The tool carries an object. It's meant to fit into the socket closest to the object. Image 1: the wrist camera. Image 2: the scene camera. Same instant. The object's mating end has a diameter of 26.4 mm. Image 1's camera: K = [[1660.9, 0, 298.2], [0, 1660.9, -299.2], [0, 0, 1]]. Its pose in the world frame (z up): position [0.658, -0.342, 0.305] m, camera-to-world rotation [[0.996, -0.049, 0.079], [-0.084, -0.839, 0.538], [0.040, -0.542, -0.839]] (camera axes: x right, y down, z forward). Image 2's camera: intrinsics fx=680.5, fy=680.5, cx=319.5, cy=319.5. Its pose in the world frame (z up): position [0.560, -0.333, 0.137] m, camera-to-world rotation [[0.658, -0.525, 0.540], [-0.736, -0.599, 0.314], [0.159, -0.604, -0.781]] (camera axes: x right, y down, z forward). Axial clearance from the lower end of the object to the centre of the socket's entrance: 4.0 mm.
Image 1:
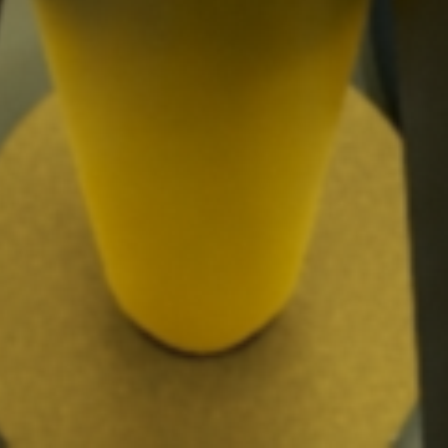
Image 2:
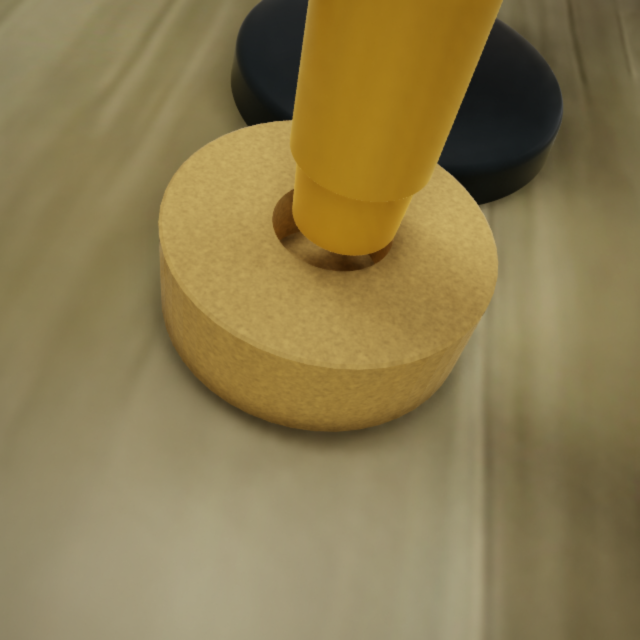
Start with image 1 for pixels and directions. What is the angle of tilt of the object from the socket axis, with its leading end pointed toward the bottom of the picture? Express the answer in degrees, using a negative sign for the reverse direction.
0

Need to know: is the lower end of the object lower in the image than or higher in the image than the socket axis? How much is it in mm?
lower, 2 mm

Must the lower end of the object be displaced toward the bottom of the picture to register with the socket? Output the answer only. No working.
no

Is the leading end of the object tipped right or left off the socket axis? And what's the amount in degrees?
0°

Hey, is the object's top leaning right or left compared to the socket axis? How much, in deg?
0°
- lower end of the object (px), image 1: [203, 274]
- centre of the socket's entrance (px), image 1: [202, 265]
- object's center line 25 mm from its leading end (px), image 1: [203, 231]
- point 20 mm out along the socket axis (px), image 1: [201, 232]
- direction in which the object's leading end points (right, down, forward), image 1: [-0.05, 0.54, 0.84]
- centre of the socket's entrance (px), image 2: [333, 224]
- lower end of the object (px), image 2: [344, 217]
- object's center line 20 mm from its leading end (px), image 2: [363, 147]
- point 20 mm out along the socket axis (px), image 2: [350, 156]
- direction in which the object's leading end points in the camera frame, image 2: [-0.16, 0.61, 0.78]
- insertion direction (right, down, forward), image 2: [-0.16, 0.60, 0.78]
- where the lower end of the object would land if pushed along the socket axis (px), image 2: [341, 230]
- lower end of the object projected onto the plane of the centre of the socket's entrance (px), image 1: [203, 280]

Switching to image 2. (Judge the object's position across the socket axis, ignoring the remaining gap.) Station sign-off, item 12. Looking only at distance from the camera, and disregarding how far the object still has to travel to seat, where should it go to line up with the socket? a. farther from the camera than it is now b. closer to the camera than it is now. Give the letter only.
a

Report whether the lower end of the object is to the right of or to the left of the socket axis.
right
